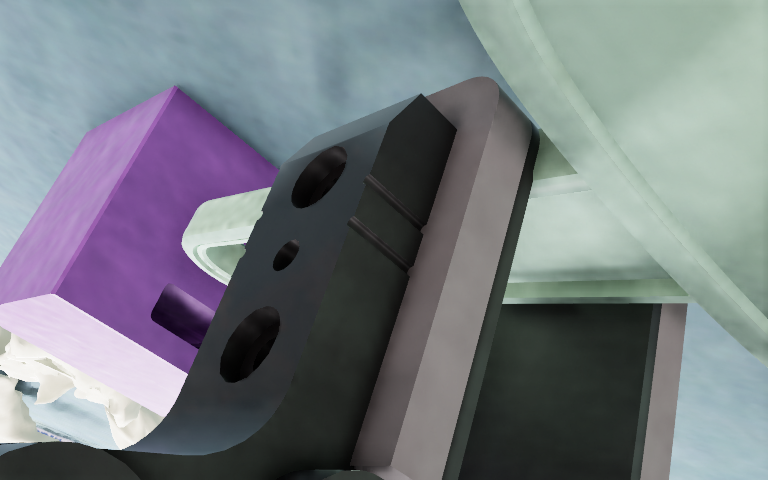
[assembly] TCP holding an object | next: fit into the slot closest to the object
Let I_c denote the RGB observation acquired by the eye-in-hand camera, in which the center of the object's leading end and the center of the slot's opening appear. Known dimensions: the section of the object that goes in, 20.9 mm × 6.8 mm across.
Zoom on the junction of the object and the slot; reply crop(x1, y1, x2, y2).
crop(0, 140, 340, 480)
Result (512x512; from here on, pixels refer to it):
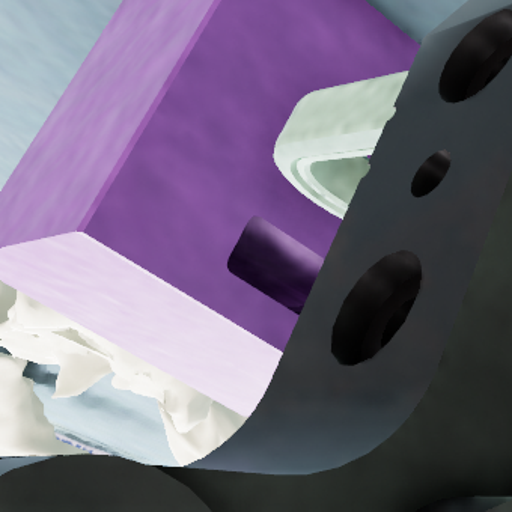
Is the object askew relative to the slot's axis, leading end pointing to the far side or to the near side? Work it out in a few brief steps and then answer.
If it were straight, the object would be seen about 32° from end-on
It's seen about 30° from end-on
Its back end leans 32 - 30 = 2° to the near side, so its leading end points to the far side
Answer: far side
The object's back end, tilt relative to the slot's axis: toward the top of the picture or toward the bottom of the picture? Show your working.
Leading end at (326, 176)
10 mm back along its center line: (377, 171)
If it were straight, that would be at (378, 164)
The difference has a component of 6.4 px toward the bottom of the picture
At about 9.97 px/mm, that's 6.4 / 9.97 = 0.6 mm
Its back end leans asin(0.6 / 10) = 3° that way, so its leading end points toward the top of the picture
Answer: down
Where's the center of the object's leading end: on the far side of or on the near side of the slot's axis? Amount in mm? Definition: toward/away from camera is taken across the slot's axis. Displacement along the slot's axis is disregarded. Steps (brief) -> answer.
Leading end at (326, 176), slot at (311, 286)
Gap along the axis ≈ 16.3 mm
Pushed straight in, it lands at (251, 192)
Its miss has a component of 45.2 px to the near side
Scale that way ≈ 7.66 px/mm
Offset = 45.2 / 7.66 = 5.9 mm
Answer: near side, 5.9 mm
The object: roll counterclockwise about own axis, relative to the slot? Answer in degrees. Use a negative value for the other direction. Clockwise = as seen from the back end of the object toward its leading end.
+1
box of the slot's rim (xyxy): [223, 211, 390, 357]
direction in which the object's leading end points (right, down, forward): [-0.66, 0.06, 0.75]
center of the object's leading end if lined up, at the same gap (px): (389, 278)
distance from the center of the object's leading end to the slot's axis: 13.3 mm
